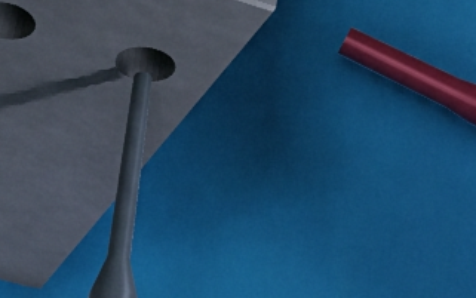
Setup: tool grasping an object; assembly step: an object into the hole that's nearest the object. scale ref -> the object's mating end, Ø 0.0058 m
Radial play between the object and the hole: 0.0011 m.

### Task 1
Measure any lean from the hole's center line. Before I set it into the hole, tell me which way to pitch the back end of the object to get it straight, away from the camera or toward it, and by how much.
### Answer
Away from the camera by 5°

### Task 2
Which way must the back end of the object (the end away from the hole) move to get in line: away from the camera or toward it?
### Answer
Away from the camera
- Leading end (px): [142, 77]
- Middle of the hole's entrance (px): [145, 64]
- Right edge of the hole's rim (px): [175, 68]
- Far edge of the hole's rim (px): [142, 81]
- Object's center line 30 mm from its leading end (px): [116, 275]
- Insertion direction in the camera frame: [0.13, -0.88, 0.46]
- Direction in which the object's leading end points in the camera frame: [0.13, -0.83, 0.54]
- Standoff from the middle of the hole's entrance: 2 mm
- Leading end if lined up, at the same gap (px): [143, 76]
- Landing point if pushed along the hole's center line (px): [144, 65]
